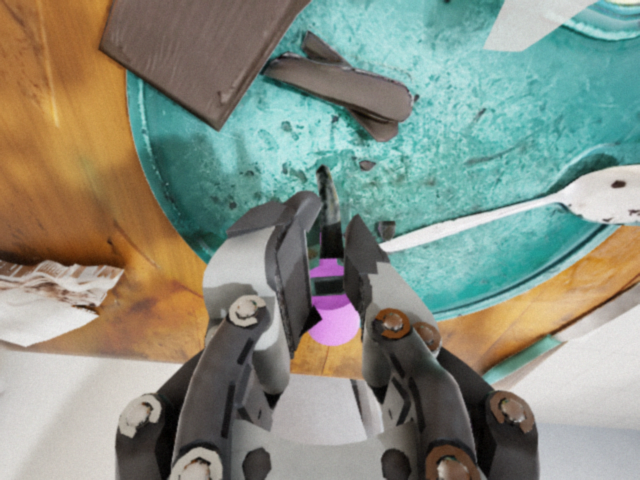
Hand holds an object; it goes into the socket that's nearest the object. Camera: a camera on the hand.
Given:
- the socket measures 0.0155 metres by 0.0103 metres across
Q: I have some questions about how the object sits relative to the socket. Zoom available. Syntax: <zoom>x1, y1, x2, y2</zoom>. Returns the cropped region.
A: <zoom>220, 130, 420, 330</zoom>
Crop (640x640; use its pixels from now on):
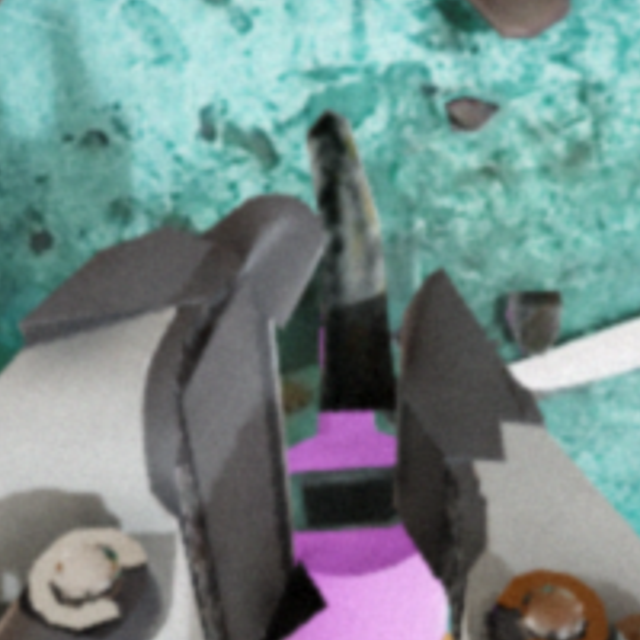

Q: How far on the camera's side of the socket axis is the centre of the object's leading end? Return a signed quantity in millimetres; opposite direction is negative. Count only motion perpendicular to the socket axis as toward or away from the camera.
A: +7.9

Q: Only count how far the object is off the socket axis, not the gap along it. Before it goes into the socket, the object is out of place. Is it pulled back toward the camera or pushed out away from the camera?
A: Pulled back

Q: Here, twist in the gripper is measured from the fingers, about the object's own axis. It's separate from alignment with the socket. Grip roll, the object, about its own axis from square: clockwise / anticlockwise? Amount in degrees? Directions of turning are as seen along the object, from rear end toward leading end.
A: 1° anticlockwise

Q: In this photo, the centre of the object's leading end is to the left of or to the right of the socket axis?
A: Right

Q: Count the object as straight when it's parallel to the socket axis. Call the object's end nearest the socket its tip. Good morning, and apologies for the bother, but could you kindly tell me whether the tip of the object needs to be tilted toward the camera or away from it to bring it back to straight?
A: Away

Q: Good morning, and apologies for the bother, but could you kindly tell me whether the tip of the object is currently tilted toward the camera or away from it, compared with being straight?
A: Toward

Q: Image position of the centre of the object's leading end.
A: (358, 406)

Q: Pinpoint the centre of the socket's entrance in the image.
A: (349, 498)

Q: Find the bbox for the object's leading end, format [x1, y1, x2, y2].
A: [318, 392, 399, 419]

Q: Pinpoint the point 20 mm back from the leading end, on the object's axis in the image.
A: (347, 269)

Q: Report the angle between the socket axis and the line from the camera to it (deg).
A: 41

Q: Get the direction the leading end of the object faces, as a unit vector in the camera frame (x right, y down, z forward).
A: [0.09, 0.86, 0.50]

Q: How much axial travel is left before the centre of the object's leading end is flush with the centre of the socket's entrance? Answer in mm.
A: 27.4 mm

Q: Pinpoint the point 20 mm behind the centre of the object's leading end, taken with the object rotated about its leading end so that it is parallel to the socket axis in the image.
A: (348, 286)

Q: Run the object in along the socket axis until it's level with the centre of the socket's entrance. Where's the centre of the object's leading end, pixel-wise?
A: (369, 537)
